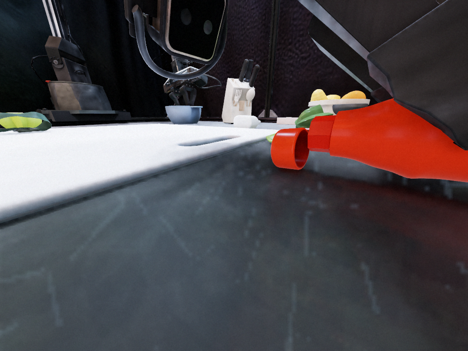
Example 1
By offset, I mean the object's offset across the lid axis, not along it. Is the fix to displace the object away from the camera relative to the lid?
No
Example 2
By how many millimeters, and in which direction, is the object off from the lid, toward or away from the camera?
3.0 mm away from the camera
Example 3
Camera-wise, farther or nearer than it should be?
Farther
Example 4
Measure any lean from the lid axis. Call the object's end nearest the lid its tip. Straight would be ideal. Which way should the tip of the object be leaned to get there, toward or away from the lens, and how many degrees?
Away from the lens, 4°
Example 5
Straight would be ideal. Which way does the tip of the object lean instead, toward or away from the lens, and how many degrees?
Toward the lens, 4°
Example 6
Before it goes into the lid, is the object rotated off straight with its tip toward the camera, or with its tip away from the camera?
It's rotated with its tip toward the camera.
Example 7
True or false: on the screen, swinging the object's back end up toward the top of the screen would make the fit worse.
False
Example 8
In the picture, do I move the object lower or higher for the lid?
Move it lower in the picture.
